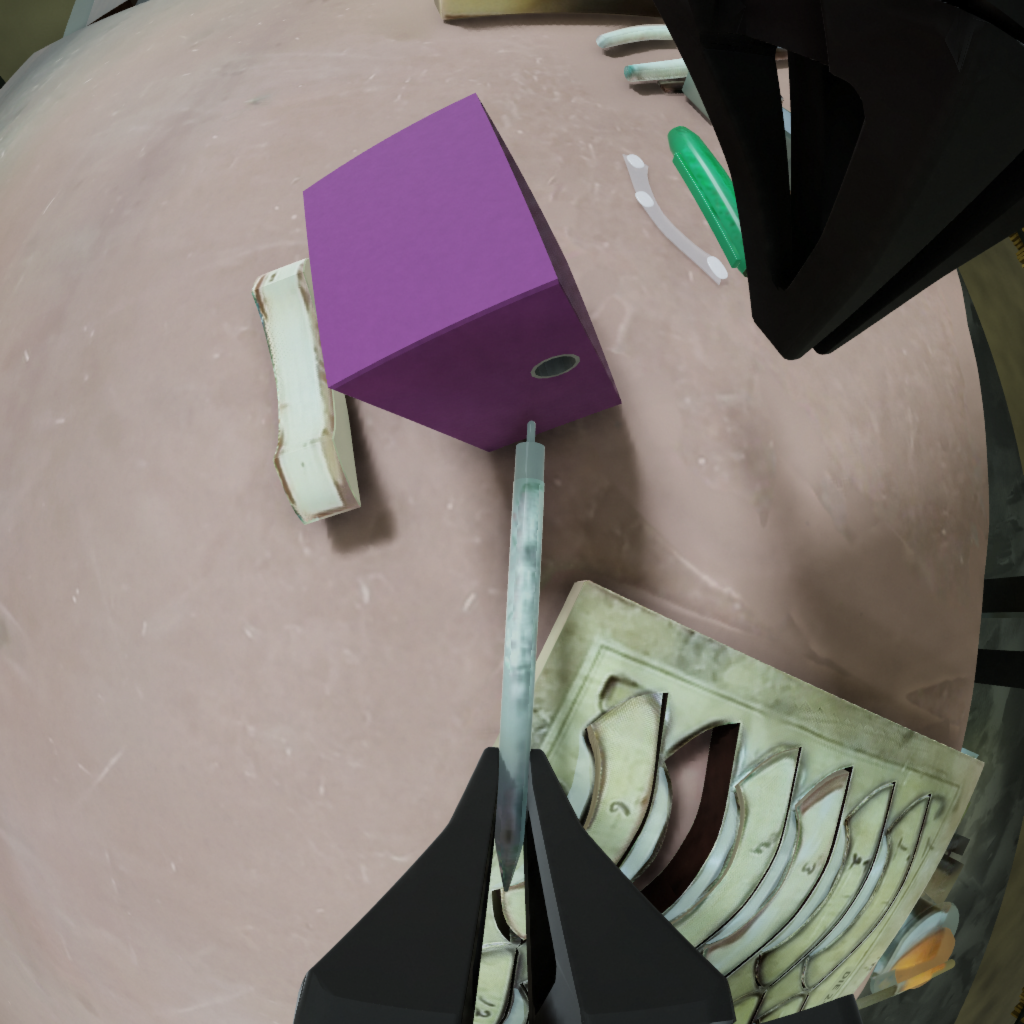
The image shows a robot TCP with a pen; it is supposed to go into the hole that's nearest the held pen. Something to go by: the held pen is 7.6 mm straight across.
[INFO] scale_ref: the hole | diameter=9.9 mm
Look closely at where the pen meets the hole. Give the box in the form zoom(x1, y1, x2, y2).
zoom(420, 330, 650, 560)
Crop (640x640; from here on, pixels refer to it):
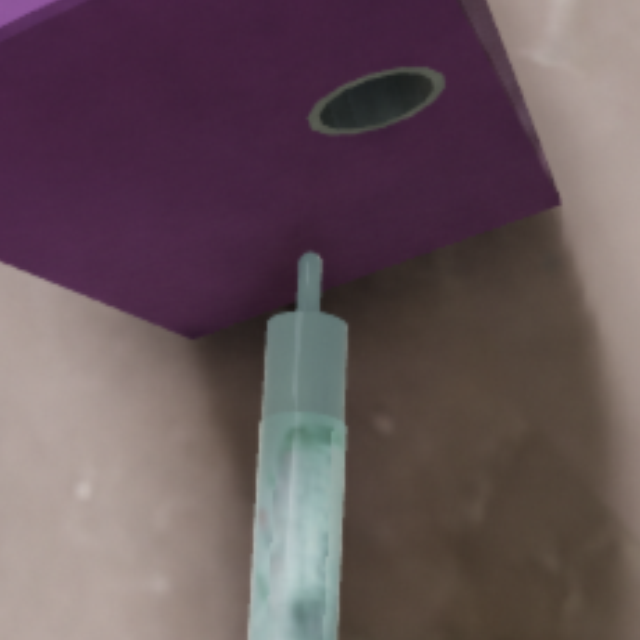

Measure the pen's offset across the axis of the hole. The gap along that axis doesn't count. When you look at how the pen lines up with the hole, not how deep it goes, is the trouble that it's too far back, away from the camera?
Yes

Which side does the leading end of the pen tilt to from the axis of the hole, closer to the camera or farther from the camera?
farther

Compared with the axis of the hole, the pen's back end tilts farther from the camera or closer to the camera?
closer

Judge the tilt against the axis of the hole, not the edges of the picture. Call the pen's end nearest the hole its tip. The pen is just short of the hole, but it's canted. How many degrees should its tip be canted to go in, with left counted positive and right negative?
+18°

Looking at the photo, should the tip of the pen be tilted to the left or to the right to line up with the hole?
To the left.
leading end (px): (310, 253)
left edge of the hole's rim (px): (319, 120)
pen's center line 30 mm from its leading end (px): (295, 575)
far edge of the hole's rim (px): (381, 123)
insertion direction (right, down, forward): [-0.27, -0.95, 0.14]
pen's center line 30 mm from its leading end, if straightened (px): (406, 567)
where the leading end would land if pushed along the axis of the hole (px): (292, 193)
